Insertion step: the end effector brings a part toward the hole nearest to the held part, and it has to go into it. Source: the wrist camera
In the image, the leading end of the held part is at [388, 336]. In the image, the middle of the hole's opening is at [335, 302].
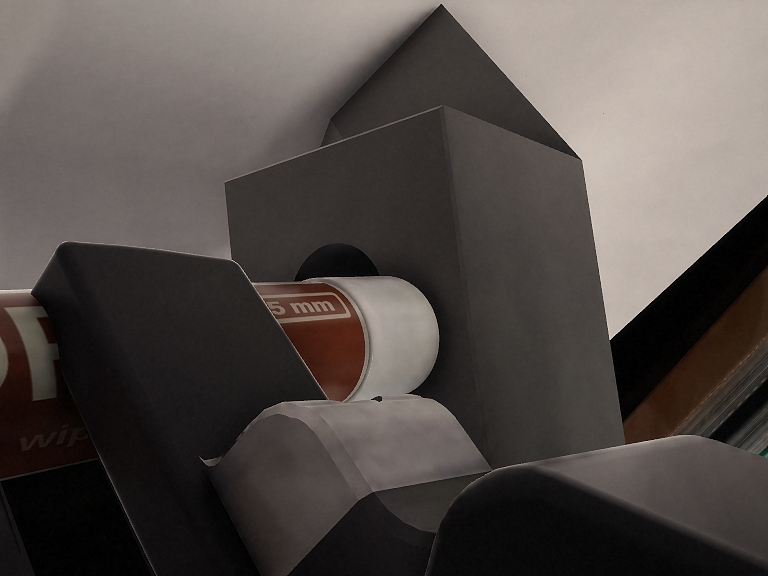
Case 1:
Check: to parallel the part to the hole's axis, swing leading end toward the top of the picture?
no

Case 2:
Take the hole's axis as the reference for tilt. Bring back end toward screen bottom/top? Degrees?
Toward screen top, 4.0°
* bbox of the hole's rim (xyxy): [290, 243, 384, 363]
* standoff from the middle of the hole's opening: 1.1 mm
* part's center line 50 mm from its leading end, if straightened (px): [110, 335]
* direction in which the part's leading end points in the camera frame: [0.56, -0.02, 0.82]
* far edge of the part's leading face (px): [340, 334]
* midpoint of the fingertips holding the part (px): [92, 342]
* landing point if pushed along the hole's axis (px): [392, 336]
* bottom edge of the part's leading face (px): [389, 396]
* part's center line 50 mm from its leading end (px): [118, 369]

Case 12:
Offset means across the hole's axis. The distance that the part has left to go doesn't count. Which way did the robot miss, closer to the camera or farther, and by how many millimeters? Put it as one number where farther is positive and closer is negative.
-11.3 mm

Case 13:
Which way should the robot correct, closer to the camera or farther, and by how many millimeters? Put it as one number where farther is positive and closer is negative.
+11.3 mm

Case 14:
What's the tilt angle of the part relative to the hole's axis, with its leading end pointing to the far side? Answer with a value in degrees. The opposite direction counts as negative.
1.4
